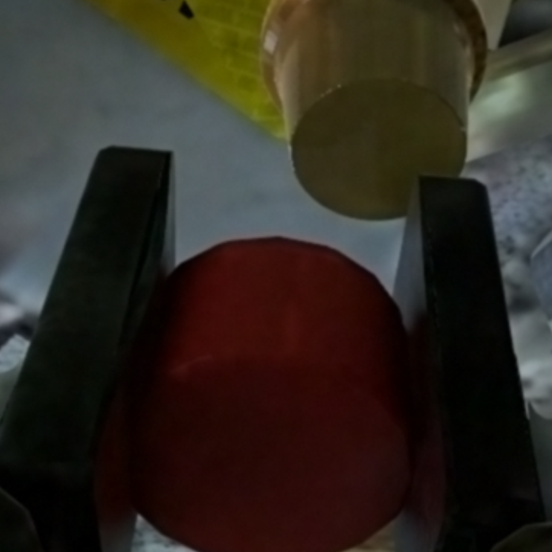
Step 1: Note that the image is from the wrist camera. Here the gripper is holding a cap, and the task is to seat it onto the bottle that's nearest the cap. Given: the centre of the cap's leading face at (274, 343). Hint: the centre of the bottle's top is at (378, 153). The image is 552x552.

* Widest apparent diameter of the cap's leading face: 264 px
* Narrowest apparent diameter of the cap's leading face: 201 px
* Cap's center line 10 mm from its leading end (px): (268, 426)
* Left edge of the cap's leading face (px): (140, 342)
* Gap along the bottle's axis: 22 mm
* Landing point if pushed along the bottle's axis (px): (284, 190)
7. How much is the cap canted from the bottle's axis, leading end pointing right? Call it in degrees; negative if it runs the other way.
0
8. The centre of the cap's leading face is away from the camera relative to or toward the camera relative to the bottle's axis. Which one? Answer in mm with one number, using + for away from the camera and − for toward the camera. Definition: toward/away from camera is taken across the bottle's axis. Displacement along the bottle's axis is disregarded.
+5
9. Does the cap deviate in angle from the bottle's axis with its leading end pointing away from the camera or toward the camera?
Away
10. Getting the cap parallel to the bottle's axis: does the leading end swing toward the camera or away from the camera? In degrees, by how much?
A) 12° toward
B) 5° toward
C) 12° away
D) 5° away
B
